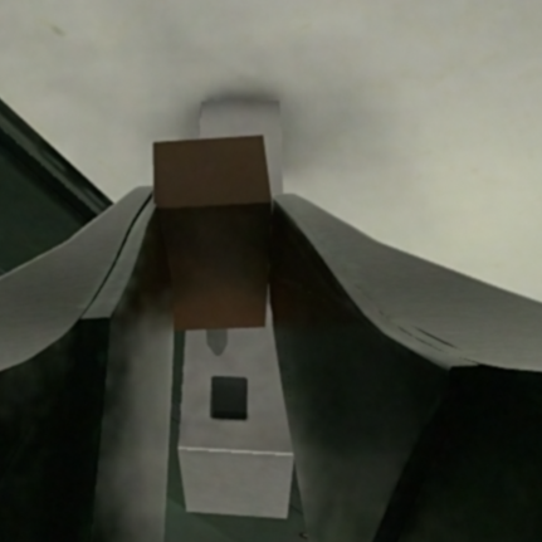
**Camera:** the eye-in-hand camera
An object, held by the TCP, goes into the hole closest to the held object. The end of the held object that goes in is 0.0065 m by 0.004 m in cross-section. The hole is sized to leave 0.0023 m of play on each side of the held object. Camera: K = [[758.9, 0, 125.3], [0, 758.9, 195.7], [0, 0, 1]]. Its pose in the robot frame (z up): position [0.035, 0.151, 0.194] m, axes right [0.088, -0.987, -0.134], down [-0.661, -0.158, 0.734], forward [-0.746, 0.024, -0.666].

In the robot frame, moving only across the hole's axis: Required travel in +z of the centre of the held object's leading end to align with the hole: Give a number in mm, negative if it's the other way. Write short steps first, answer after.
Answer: Move right ≈ 2.1 mm, along [0.20, -0.98, -0.08]
Move away from the camera ≈ 5.8 mm, along [-0.02, 0.08, -1.00]
z: 2.1 × -0.08 + 5.8 × -1.0 = -6.0 mm
Answer: -6.0
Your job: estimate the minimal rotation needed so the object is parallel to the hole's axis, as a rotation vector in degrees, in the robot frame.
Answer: [-1, 3, 0]
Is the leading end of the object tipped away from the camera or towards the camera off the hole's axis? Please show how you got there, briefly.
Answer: Leading end at [217, 347]
50 mm back along its center line: [210, 185]
If it were straight, that would be at [209, 171]
The difference has a component of 14.0 px towards the camera
At about 4.79 px/mm, that's 14.0 / 4.79 = 2.9 mm
Its rear end leans asin(2.9 / 50) = 3° that way, so its leading end points away from the camera
Answer: away
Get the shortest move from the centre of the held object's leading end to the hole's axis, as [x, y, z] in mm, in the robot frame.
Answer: [0.3, -1.6, -6.0]
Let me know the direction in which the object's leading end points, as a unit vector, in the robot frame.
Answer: [-0.98, -0.19, -0.06]
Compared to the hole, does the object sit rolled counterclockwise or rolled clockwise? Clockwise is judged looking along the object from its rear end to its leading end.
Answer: counterclockwise
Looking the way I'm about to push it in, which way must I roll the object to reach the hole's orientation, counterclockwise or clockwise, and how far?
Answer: Clockwise, 5°.
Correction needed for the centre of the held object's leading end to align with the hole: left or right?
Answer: right
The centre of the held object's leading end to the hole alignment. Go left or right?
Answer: right
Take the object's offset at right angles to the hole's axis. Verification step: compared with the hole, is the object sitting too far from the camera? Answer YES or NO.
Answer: NO
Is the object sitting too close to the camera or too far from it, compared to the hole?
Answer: Too close
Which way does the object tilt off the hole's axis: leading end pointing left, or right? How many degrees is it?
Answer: 0°
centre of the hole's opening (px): [228, 397]
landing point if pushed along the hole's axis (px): [220, 420]
